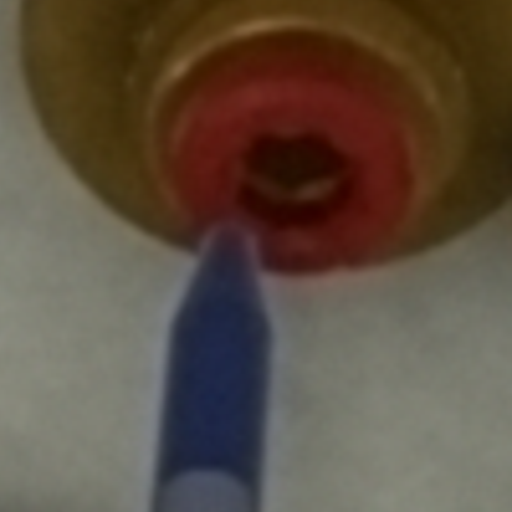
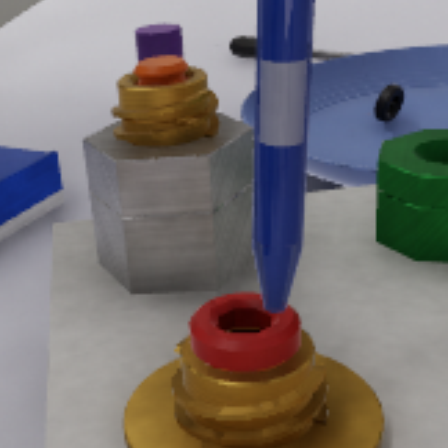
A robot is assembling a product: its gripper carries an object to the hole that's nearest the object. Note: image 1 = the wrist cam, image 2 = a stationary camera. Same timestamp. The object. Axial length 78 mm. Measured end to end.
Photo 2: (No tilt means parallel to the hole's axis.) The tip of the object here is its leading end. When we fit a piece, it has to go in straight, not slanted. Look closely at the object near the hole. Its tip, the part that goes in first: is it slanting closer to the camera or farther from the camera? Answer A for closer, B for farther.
A
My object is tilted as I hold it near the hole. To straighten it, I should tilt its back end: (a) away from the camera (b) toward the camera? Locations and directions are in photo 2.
b
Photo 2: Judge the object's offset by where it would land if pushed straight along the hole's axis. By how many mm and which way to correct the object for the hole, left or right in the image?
5 mm left
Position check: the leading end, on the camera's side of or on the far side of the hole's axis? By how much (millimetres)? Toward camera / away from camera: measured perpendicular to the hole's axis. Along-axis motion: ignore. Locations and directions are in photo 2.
Camera's side, 2 mm
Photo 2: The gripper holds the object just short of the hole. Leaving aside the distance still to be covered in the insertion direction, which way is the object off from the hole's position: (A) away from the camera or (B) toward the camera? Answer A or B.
B
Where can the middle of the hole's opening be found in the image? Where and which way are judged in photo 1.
[291, 190]
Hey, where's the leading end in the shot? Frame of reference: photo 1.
[230, 239]
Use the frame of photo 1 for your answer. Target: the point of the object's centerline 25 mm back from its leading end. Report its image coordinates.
[209, 474]
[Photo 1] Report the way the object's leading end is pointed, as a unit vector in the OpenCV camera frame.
[0.07, -0.68, 0.73]
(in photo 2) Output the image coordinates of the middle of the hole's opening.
[243, 315]
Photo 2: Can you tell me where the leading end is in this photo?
[275, 308]
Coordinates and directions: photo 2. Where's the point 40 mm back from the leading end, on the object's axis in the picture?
[284, 56]
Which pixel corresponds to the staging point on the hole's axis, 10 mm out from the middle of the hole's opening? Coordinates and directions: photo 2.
[240, 260]
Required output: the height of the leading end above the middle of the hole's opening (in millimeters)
2 mm
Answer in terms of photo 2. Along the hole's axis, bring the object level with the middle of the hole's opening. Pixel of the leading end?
[275, 320]
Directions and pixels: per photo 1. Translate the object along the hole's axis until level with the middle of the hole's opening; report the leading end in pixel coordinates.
[231, 221]
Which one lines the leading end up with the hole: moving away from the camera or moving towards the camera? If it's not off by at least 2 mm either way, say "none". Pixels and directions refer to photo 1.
Towards
